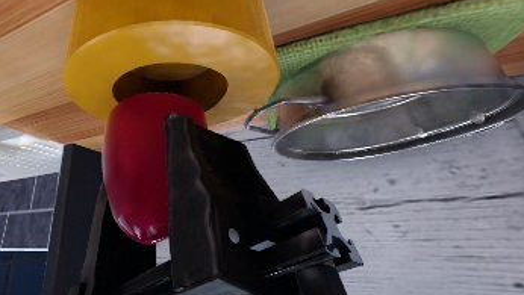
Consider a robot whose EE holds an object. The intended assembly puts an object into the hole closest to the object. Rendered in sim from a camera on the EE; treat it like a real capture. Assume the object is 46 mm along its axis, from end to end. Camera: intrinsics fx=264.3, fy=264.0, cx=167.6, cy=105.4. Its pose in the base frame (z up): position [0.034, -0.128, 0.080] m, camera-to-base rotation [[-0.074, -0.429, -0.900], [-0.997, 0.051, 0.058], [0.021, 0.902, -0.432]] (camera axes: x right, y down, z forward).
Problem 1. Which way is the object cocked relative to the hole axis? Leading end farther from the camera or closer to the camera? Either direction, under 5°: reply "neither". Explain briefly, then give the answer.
If it were straight, the object would be seen about 69° from end-on
It's seen about 49° from end-on
Its back end leans 69 - 49 = 20° closer to the camera, so its leading end points farther from the camera
So: Farther
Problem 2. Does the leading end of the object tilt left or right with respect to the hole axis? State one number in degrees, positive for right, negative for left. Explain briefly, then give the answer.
Leading end at (157, 129)
30 mm back along its center line: (159, 197)
If it were straight, that would be at (157, 206)
The difference has a component of 2.0 px right
At about 2.86 px/mm, that's 2.0 / 2.86 = 0.7 mm
Its back end leans asin(0.7 / 30) = 1° that way, so its leading end points left
So: -1
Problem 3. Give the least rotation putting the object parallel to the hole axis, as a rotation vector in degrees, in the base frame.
[-3, -20, 0]
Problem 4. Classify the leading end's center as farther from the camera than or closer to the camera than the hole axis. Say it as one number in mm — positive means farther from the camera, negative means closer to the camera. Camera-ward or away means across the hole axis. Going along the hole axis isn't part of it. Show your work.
Leading end at (157, 129), hole at (171, 95)
Gap along the axis ≈ 7.5 mm
Pushed straight in, it lands at (157, 112)
Its miss has a component of 17.0 px farther from the camera
Scale that way ≈ 1.09 px/mm
Offset = 17.0 / 1.09 = 15.6 mm
So: 15.6
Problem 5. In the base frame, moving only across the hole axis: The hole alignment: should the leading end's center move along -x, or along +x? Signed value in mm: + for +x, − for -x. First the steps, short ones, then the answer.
Move right ≈ 5.5 mm, along [-0.08, -1.00, 0.00]
Move farther from the camera ≈ -15.7 mm, along [-1.00, 0.08, 0.00]
x: 5.5 × -0.08 + -15.7 × -1.0 = 15.3 mm
So: 15.3
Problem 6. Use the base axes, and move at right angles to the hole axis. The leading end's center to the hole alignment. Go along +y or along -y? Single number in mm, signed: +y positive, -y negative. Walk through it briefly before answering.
Move right ≈ 5.5 mm, along [-0.08, -1.00, 0.00]
Move farther from the camera ≈ -15.7 mm, along [-1.00, 0.08, 0.00]
y: 5.5 × -1.0 + -15.7 × 0.08 = -6.8 mm
So: -6.8
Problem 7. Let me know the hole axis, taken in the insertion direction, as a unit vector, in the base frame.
[0.00, 0.00, -1.00]
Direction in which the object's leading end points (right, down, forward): [-0.05, -0.69, 0.72]
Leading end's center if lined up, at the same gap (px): (171, 114)
